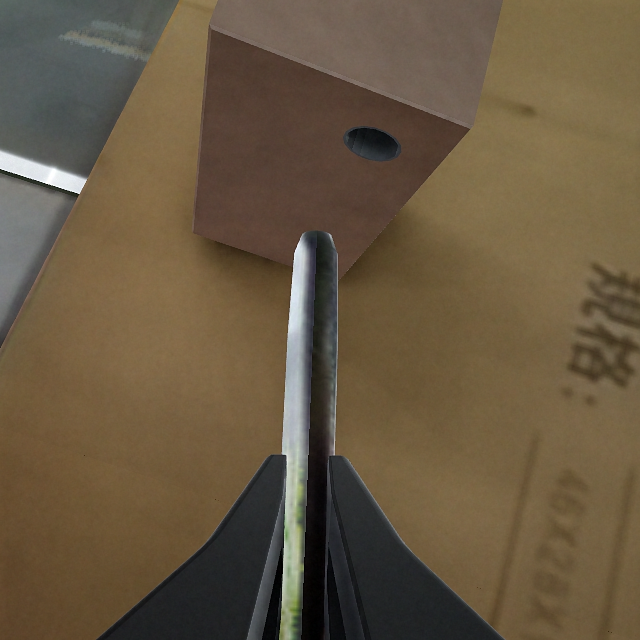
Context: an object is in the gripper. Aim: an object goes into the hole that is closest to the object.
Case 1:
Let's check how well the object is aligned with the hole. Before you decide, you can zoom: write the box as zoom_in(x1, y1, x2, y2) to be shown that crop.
zoom_in(180, 50, 530, 400)
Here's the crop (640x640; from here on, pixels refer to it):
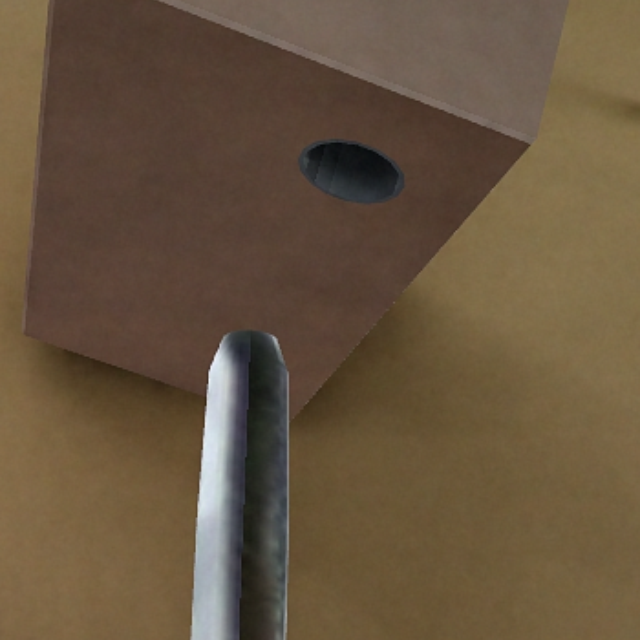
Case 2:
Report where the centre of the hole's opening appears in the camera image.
[351, 172]
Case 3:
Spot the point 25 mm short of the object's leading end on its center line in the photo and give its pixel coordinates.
[241, 566]
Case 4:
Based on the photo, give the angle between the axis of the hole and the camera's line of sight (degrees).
58°
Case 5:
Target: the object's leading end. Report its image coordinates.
[250, 337]
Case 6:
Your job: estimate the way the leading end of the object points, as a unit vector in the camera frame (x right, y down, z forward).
[0.03, -0.96, 0.29]
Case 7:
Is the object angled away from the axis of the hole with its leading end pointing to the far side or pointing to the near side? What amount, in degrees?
Far side, 1°
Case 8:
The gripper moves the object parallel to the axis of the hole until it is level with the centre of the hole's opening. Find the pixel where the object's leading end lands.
[300, 167]
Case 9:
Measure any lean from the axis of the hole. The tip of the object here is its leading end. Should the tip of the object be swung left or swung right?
It should be swung right.
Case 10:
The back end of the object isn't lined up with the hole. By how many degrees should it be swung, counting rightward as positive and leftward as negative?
-13°
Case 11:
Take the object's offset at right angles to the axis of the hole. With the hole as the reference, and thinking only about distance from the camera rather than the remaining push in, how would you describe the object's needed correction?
Closer to the camera
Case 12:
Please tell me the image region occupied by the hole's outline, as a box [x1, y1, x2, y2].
[303, 142, 399, 200]
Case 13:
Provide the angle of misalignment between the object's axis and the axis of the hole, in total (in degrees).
13°
